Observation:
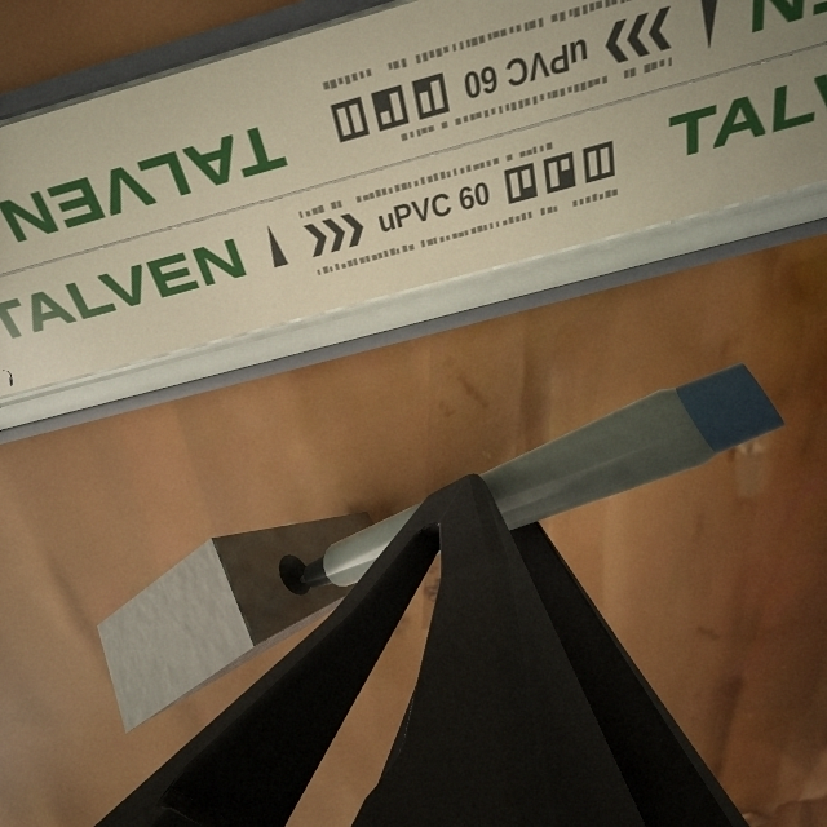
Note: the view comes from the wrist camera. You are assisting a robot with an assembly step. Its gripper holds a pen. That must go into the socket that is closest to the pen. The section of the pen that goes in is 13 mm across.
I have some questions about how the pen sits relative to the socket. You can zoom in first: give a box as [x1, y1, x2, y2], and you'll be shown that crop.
[250, 490, 410, 650]
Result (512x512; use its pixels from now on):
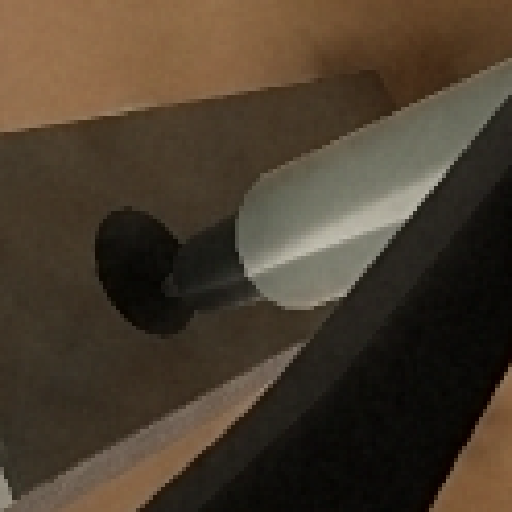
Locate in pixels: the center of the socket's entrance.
(146, 270)
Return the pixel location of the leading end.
(168, 287)
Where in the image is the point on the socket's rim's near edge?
(107, 297)
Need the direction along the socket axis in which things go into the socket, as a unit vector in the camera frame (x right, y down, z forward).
[-0.79, 0.59, 0.18]
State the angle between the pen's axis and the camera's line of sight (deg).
31
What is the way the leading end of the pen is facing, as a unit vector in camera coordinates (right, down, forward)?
[-0.68, 0.45, 0.58]
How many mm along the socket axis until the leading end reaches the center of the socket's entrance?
1.5 mm
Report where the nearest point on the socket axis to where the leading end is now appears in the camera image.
(156, 263)
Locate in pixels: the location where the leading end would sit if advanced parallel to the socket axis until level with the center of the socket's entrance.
(158, 294)
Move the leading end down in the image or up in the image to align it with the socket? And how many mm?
2.8 mm up
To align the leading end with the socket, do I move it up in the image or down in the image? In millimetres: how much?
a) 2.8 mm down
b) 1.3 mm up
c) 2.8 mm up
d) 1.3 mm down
c
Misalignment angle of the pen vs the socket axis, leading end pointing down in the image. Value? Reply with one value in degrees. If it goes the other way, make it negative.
-7
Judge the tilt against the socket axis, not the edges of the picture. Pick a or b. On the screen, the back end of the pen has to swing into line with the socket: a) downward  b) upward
b
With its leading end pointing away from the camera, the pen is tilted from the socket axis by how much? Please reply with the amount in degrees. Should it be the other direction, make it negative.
+24
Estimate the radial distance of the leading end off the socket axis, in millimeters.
2.8
